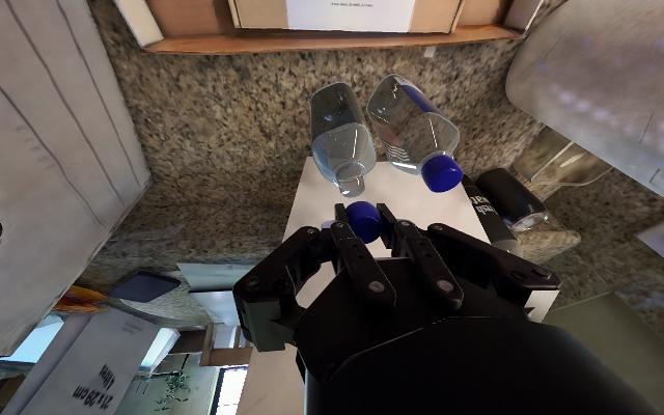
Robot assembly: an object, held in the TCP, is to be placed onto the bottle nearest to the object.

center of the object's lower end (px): (359, 214)
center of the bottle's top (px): (352, 189)
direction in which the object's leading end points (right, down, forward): [-0.04, -0.55, 0.83]
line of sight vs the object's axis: 36.9°
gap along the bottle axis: 25.0 mm
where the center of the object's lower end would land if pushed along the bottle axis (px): (354, 193)
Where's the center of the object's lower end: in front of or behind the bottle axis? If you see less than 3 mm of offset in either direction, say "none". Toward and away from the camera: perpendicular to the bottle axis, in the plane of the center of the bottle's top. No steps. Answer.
behind
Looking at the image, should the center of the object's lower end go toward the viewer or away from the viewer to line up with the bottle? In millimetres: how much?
toward, 6.8 mm
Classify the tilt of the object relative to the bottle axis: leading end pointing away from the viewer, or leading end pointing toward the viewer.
away
